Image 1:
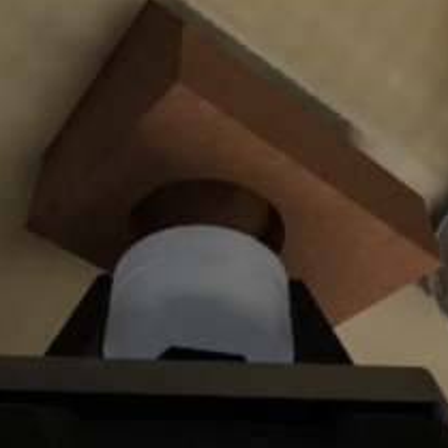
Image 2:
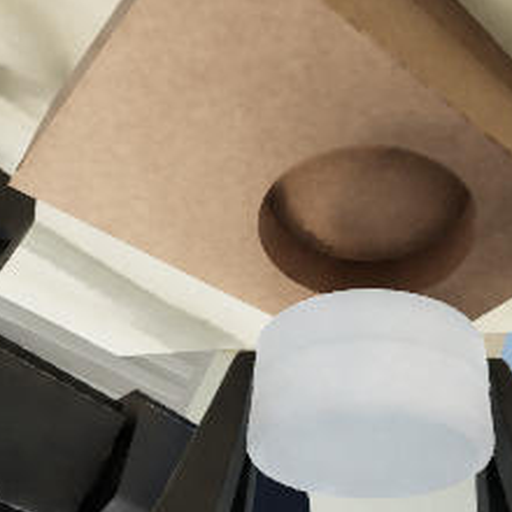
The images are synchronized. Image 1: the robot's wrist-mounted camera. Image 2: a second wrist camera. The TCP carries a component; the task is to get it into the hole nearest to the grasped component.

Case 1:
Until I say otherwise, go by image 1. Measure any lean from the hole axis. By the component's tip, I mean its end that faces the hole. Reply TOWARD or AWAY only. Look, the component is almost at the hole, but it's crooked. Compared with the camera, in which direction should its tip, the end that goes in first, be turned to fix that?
TOWARD
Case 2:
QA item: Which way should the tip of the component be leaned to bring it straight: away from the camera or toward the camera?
The tip should be leaned 4° toward the camera.
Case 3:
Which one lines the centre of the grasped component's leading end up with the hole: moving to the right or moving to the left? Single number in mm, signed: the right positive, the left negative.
0.7
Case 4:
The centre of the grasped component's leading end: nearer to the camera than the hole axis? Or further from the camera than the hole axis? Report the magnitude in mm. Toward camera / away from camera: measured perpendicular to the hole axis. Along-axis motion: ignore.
8.1 mm nearer
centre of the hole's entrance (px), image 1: (204,235)
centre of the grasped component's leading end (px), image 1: (200,286)
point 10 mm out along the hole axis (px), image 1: (203,265)
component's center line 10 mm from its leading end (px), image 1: (199,322)
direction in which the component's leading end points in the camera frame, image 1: [0.02, -0.54, 0.84]
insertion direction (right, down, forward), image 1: [0.03, -0.60, 0.80]
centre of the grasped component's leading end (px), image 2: (370,353)
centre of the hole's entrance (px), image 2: (368,232)
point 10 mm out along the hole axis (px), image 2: (368,270)
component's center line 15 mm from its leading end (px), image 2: (370,431)
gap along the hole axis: 22.7 mm
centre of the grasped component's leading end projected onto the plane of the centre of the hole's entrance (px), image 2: (369,260)
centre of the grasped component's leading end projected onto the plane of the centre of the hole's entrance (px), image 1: (203,214)
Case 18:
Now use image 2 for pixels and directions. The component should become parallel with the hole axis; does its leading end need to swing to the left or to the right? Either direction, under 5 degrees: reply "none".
none
